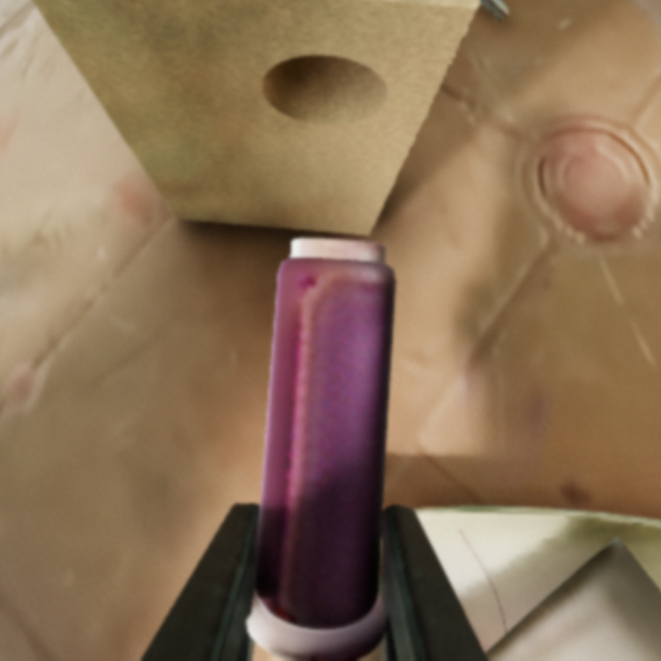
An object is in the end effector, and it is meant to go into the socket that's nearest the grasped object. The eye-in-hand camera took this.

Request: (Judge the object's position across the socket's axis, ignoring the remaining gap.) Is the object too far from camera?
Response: No
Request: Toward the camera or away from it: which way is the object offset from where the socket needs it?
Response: Toward
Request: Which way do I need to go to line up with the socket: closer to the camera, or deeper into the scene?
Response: Deeper into the scene.
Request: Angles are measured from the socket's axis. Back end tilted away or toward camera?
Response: away
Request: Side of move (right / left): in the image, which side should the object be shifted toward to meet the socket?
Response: Left
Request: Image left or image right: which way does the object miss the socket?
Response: Image right
